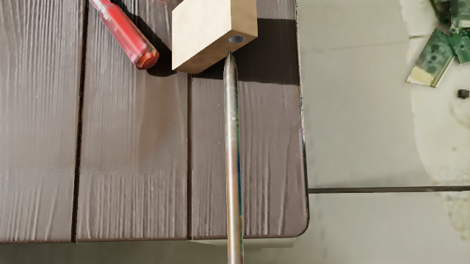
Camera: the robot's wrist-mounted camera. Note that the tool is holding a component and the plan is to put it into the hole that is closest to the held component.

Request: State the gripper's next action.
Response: Swing the component's tail end 4° further from the camera, pivoting on its leading end. Shift the component 3.0 mm to the right and 1.7 mm further from the camera. Then slide it straight in.
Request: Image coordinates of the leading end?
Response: [229, 50]
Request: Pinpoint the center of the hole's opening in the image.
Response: [236, 39]
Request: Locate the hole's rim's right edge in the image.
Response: [244, 39]
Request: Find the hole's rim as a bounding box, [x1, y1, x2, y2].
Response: [228, 36, 244, 42]
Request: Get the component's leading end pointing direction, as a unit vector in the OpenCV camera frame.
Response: [-0.03, -0.95, 0.30]
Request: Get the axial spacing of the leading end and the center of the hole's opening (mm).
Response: 5.9
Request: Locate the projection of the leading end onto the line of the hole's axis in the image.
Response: [237, 52]
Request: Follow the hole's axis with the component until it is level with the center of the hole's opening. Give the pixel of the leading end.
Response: [229, 38]
